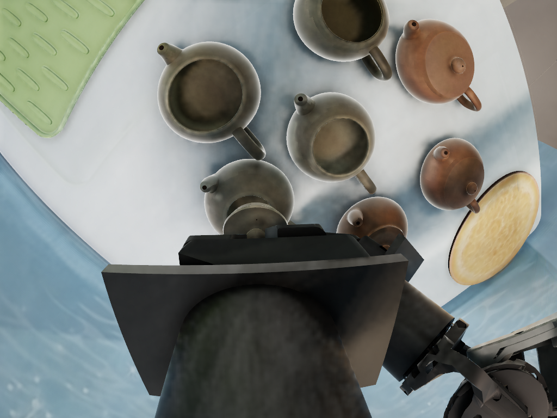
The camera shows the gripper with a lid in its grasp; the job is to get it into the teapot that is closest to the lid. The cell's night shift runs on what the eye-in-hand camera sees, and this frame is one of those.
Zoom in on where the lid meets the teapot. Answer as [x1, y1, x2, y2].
[170, 150, 310, 290]
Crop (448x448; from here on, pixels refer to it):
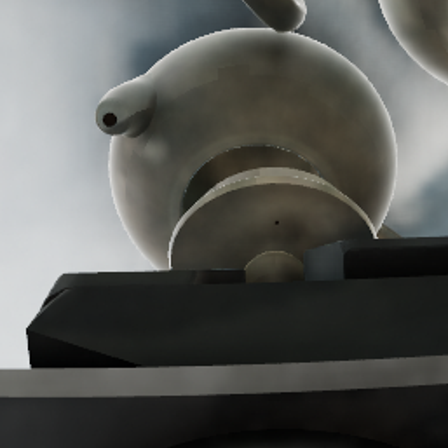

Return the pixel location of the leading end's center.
(272, 230)

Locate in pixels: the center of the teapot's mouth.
(256, 214)

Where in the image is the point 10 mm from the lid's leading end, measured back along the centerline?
(274, 262)

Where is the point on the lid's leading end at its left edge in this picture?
(190, 234)

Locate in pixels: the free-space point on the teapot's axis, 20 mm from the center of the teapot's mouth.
(259, 256)

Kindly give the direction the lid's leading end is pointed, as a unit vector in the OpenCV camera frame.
[-0.09, -0.63, 0.77]

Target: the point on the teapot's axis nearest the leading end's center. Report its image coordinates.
(261, 289)

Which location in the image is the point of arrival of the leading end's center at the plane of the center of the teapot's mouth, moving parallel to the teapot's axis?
(266, 159)

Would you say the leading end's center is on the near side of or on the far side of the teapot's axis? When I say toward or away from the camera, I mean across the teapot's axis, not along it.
Near side

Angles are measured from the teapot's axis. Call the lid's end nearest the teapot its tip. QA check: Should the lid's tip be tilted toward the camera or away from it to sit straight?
The tip should be tilted 9.8° away from the camera.

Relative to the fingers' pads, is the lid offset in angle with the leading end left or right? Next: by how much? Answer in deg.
1.0 degrees left

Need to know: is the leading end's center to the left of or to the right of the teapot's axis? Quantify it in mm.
3.5 mm right

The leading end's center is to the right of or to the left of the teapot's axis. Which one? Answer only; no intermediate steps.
Right
